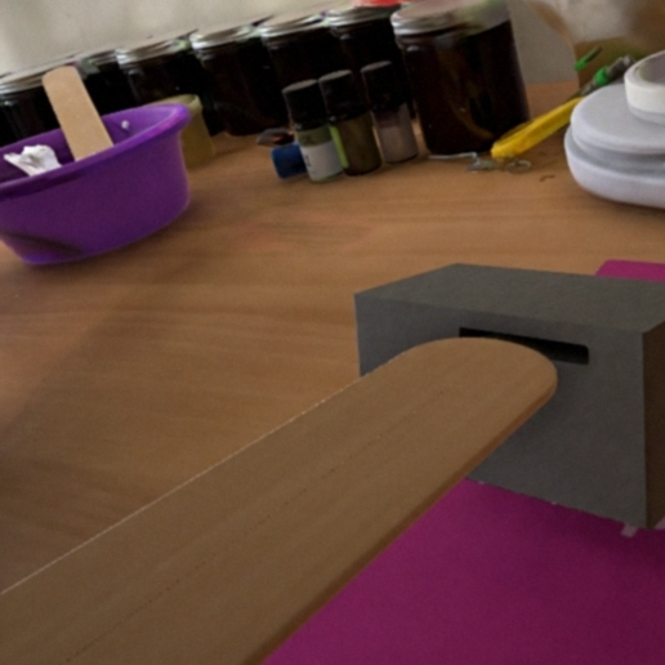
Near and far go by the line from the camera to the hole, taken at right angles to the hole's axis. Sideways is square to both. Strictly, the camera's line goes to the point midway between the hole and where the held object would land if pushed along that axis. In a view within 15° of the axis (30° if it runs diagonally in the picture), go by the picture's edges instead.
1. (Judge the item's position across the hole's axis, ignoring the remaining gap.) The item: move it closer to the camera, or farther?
Farther

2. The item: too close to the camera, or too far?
Too close

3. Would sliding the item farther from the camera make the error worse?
No

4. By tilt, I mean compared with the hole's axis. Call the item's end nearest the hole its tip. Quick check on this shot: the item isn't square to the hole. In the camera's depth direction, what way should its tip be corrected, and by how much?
Toward the camera, 2°

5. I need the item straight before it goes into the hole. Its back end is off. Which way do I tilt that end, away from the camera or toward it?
Away from the camera.

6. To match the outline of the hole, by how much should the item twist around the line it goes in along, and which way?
Anticlockwise, 7°.

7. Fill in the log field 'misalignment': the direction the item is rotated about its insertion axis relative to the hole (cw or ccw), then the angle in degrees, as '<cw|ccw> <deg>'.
cw 7

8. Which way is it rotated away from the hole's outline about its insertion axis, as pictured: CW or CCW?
CW

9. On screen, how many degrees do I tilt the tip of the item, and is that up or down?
6°, down

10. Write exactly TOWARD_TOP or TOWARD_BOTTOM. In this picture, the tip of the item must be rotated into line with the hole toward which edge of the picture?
TOWARD_BOTTOM

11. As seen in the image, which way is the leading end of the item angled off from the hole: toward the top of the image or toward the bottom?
top
